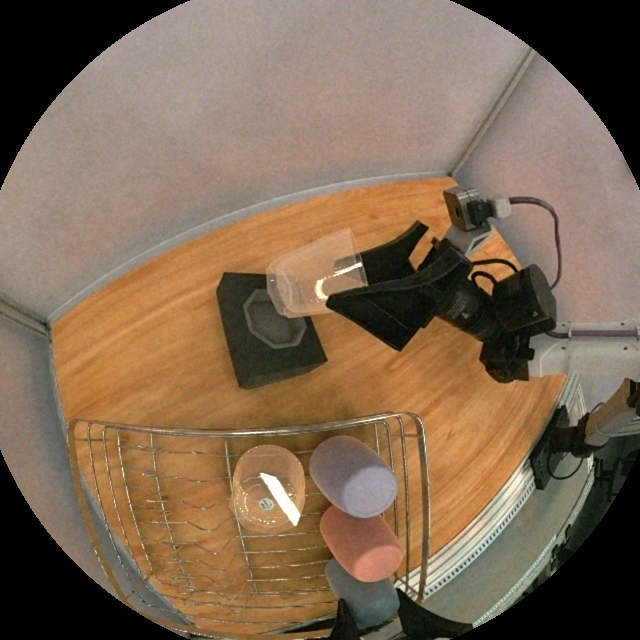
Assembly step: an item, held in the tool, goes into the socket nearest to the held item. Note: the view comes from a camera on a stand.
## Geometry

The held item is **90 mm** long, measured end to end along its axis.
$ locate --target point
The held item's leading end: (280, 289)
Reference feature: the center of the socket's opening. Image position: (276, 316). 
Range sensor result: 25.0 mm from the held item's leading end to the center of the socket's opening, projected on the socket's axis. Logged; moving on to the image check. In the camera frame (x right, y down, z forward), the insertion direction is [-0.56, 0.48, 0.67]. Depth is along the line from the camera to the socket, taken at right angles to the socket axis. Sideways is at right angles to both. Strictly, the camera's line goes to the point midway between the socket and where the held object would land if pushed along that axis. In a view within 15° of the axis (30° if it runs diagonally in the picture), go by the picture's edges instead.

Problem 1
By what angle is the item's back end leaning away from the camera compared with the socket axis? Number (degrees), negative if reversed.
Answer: 16
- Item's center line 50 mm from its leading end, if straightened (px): (304, 259)
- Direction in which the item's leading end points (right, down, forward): [-0.93, 0.21, 0.29]

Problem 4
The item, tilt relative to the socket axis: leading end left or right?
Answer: Left
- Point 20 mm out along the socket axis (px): (284, 307)
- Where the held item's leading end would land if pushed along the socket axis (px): (271, 301)
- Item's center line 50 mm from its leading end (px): (323, 276)

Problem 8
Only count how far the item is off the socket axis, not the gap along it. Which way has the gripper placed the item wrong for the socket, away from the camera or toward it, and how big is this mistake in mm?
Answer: Away from the camera, 14 mm.
